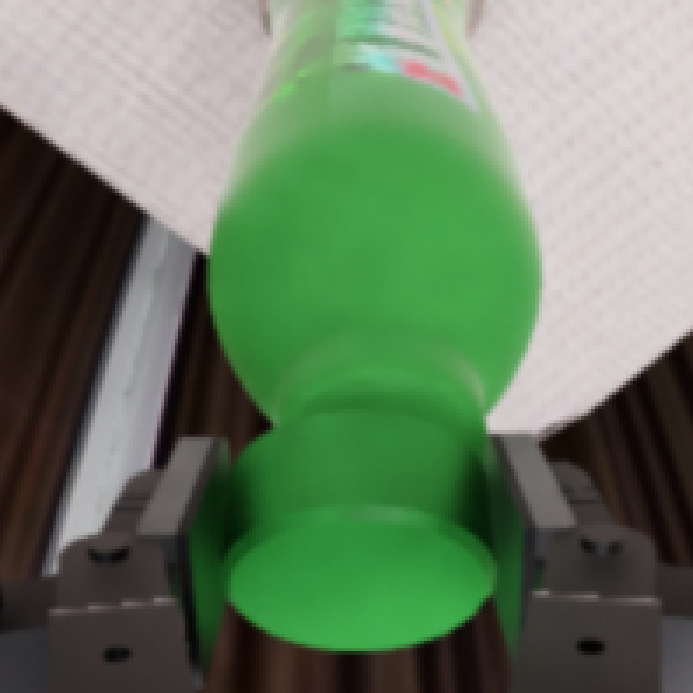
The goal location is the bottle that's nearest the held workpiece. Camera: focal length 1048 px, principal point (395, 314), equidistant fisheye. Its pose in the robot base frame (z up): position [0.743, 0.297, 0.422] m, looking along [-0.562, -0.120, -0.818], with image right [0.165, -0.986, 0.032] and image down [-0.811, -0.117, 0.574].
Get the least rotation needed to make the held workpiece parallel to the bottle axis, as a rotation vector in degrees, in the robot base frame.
[-1, 9, 0]

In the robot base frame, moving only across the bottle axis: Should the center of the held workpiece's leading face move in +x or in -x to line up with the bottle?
+x

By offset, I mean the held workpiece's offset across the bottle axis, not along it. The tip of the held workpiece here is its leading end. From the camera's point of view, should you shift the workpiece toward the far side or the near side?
The near side

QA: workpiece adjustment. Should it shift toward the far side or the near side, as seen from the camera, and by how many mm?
Near side, 2.6 mm

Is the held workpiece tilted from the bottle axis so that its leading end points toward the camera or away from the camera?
Toward

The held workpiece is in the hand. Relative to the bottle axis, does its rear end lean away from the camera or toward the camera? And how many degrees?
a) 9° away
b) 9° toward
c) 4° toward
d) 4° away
a
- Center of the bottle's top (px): (381, 461)
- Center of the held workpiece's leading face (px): (357, 494)
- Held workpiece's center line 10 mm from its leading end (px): (358, 549)
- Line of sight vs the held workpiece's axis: 54°
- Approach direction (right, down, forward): [-0.03, -0.57, 0.82]
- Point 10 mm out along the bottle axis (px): (382, 507)
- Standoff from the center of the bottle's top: 4.5 mm
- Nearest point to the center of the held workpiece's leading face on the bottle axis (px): (382, 481)
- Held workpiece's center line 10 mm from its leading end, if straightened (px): (358, 542)
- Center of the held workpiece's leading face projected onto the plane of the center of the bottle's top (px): (357, 474)
